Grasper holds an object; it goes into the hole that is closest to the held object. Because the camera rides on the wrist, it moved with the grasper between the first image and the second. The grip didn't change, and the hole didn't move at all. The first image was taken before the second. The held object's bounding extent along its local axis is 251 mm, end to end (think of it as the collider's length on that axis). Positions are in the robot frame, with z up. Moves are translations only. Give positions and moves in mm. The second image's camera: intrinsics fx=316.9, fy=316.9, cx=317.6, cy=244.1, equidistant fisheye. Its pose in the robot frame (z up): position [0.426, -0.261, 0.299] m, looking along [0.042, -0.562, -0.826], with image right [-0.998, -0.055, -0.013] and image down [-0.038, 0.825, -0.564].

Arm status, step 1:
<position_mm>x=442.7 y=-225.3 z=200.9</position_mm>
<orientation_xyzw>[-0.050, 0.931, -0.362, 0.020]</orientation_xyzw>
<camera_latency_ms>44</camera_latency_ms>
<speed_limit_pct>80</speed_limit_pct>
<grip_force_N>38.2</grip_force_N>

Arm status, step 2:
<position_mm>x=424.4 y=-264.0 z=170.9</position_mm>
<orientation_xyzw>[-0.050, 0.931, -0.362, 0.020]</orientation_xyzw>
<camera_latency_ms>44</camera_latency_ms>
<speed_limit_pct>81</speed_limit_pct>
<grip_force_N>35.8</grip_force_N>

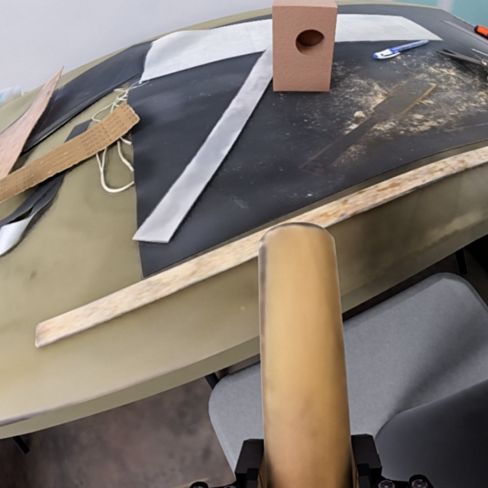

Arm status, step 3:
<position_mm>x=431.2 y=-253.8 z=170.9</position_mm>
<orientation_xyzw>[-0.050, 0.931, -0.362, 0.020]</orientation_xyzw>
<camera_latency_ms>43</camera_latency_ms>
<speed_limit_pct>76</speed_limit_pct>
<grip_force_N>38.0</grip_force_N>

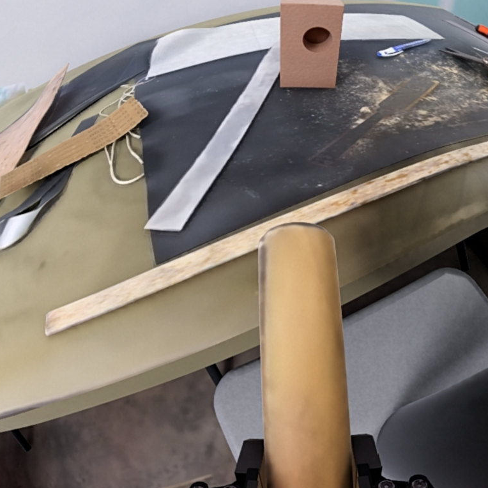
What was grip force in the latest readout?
38.0 N

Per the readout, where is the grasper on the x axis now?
431.2
